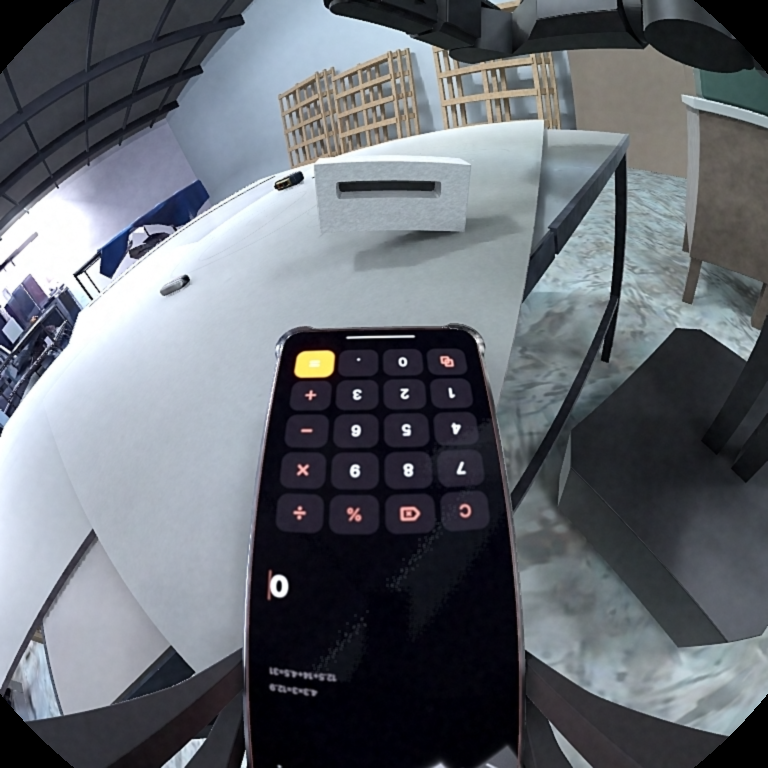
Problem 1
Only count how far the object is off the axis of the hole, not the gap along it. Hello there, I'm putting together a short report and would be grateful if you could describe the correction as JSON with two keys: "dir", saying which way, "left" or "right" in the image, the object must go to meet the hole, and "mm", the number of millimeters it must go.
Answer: {"dir": "right", "mm": 13.7}

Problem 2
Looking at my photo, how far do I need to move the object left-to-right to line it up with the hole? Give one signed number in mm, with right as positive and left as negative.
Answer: +13.7 mm

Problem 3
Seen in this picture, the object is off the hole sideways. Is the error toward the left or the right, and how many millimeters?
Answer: Toward the left, 13.7 mm

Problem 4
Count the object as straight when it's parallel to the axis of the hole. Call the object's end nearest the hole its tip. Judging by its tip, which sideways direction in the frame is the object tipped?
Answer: Right

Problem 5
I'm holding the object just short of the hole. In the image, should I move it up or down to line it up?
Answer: up

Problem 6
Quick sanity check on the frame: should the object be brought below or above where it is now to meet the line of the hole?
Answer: Above

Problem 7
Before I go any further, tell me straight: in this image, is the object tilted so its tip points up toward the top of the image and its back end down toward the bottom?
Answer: Yes

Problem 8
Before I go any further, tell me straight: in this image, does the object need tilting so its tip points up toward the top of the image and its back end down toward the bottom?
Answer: No

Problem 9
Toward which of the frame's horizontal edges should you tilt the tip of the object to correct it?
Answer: Toward the bottom edge
